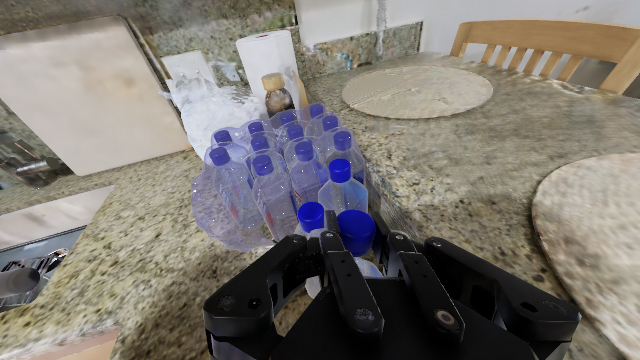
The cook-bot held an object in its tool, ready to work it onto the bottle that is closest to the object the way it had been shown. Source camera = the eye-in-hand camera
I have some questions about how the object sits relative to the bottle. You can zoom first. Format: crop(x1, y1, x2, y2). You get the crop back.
crop(290, 170, 410, 290)
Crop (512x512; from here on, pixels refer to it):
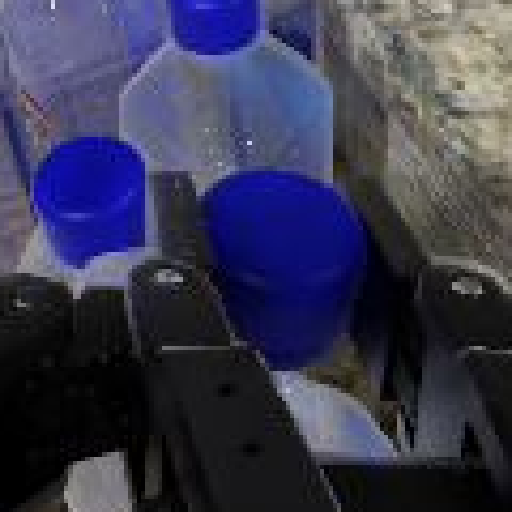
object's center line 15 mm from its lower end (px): (276, 241)
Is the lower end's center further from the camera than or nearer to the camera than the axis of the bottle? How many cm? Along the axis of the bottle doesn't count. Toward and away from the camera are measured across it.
0.9 cm further
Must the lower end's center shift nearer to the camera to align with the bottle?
yes
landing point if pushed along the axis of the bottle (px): (270, 379)
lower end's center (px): (265, 300)
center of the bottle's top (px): (276, 422)
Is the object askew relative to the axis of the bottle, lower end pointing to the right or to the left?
left
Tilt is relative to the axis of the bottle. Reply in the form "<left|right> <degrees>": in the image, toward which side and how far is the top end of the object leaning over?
right 9
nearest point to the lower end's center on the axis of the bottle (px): (271, 345)
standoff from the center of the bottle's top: 2.8 cm
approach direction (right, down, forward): [0.14, 0.74, 0.66]
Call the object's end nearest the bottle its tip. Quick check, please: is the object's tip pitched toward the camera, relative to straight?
Yes
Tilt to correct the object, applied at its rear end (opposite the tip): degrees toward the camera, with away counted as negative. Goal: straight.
7°
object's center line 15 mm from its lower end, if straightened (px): (262, 250)
